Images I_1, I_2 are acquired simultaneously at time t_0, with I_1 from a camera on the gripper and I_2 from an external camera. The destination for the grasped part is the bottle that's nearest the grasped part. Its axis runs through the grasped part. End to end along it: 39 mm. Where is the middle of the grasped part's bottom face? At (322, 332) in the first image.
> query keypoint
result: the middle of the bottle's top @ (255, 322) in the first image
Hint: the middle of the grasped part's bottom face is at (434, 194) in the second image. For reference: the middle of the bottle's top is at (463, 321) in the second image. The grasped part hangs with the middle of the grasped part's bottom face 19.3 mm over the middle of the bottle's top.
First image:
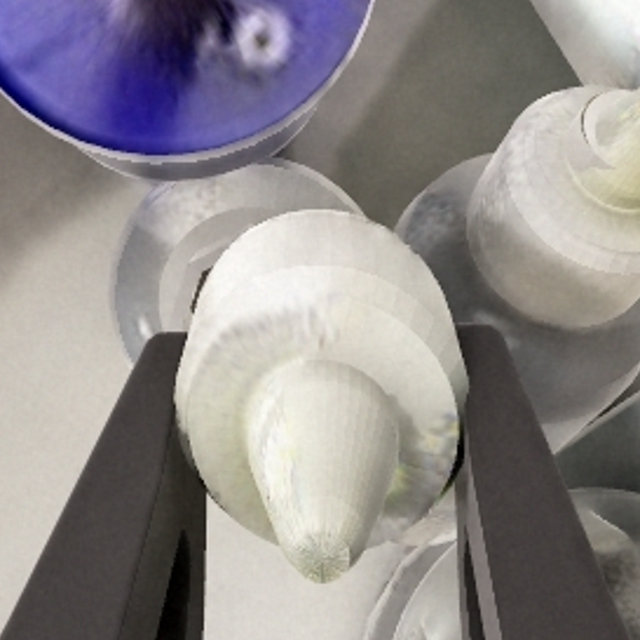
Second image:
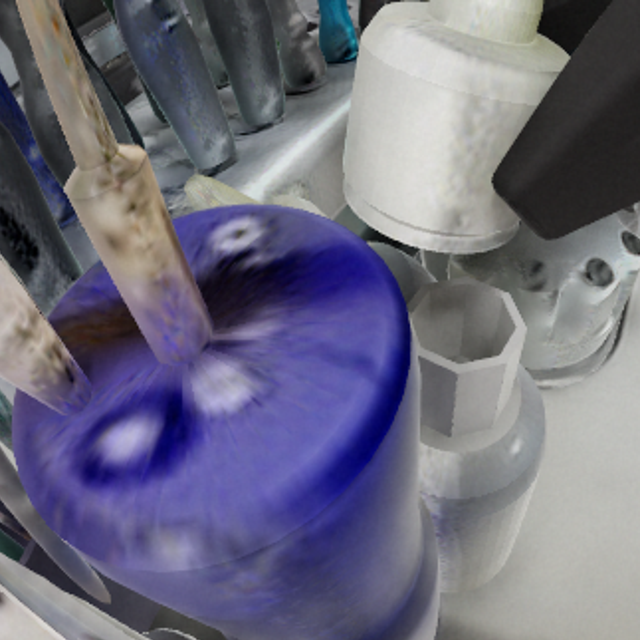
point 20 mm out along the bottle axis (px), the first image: (255, 349)
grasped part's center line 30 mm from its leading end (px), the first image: (313, 481)
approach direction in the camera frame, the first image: [-0.07, 0.00, 1.00]
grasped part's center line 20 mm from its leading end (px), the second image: (479, 44)
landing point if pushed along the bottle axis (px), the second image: (432, 299)
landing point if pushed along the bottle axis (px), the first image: (313, 308)
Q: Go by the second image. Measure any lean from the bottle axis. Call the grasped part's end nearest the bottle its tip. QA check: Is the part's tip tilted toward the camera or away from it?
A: The tip is tilted 4° toward the camera.
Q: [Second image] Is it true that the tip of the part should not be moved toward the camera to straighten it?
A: Yes
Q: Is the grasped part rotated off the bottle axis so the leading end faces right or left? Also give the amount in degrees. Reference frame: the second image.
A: left, 12°
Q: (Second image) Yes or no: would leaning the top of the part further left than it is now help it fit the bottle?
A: yes
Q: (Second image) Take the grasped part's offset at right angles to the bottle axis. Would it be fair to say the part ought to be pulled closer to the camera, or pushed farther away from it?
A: pulled
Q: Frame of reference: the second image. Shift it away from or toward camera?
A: Toward
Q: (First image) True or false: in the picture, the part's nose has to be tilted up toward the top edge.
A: False
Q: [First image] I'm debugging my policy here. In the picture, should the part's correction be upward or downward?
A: Downward
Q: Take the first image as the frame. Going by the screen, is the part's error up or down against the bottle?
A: The error is up on the screen.
